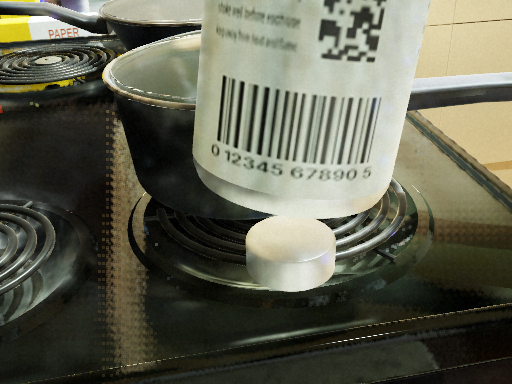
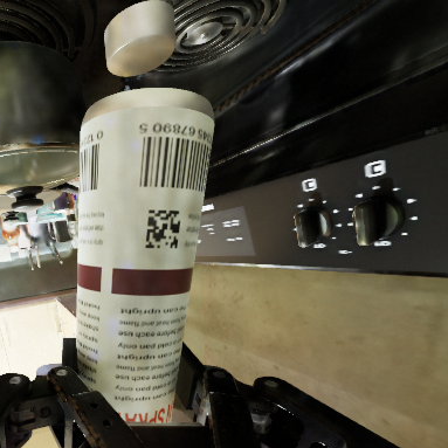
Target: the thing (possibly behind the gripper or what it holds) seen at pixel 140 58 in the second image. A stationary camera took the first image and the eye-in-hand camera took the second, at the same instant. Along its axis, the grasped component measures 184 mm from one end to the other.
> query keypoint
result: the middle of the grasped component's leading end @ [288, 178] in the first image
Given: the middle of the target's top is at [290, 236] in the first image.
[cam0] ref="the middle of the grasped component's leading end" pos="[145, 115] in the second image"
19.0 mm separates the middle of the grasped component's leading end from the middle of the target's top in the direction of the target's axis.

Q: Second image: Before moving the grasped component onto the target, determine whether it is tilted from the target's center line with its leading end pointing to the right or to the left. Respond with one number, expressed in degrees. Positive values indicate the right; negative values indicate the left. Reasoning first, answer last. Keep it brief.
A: Leading end at [145, 115]
50 mm back along its center line: [135, 244]
If it were straight, that would be at [155, 242]
The difference has a component of 19.6 px to the left
At about 2.26 px/mm, that's 19.6 / 2.26 = 8.7 mm
Its back end leans asin(8.7 / 50) = 10° that way, so its leading end points to the right
Final answer: 10
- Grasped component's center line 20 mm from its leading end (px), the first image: [299, 107]
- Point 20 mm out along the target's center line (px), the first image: [290, 174]
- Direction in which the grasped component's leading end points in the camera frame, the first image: [-0.11, 0.91, 0.39]
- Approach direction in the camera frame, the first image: [0.03, 0.87, 0.48]
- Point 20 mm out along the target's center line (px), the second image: [144, 118]
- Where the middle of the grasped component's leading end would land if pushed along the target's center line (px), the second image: [141, 58]
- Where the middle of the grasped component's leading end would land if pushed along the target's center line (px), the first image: [289, 237]
